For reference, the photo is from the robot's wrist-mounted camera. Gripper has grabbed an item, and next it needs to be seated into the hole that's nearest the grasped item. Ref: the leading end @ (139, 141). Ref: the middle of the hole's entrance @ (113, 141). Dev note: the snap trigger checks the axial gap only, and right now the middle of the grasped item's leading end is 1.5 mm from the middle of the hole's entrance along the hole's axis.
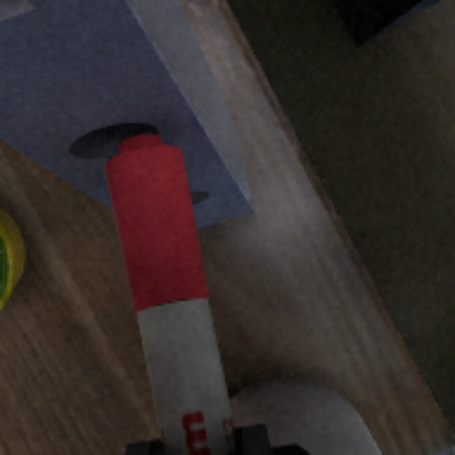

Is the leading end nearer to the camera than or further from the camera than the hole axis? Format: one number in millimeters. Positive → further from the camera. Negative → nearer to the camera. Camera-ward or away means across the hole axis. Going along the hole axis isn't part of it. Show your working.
Leading end at (139, 141), hole at (113, 141)
Gap along the axis ≈ 1.5 mm
Pushed straight in, it lands at (138, 135)
Its miss has a component of 0.8 px nearer to the camera
Scale that way ≈ 1.51 px/mm
Offset = 0.8 / 1.51 = 0.5 mm
Answer: -0.5
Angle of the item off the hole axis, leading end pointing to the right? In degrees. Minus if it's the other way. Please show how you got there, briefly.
Leading end at (139, 141)
50 mm back along its center line: (182, 359)
If it were straight, that would be at (189, 358)
The difference has a component of 7.1 px to the left
At about 4.68 px/mm, that's 7.1 / 4.68 = 1.5 mm
Its tail end leans asin(1.5 / 50) = 2° that way, so its leading end points to the right
Answer: +2
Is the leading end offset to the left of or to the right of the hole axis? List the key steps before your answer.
Leading end at (139, 141), hole at (113, 141)
Gap along the axis ≈ 1.5 mm
Pushed straight in, it lands at (138, 135)
Its miss has a component of 25.5 px to the right
Scale that way ≈ 4.39 px/mm
Offset = 25.5 / 4.39 = 5.8 mm
Answer: right
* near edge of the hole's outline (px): (109, 125)
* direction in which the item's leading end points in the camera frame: [-0.18, -0.96, 0.20]
